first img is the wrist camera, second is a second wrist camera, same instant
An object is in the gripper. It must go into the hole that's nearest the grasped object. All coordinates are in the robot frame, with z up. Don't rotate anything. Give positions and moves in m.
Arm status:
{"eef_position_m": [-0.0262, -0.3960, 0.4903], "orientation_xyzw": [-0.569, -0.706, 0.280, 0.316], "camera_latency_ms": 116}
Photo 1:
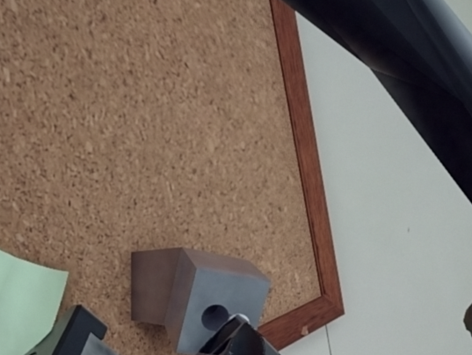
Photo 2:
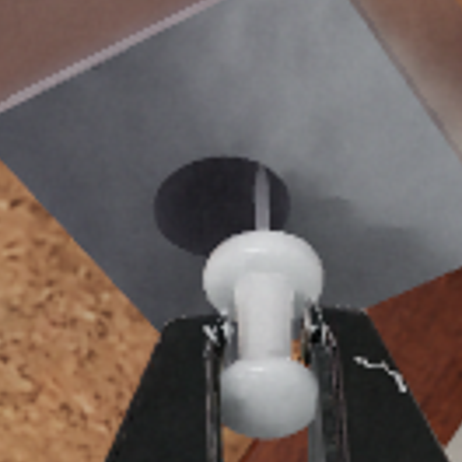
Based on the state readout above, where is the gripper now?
[-0.0262, -0.3960, 0.4903]
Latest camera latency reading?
116 ms
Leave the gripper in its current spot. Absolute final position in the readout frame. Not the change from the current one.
[-0.0262, -0.3960, 0.4903]
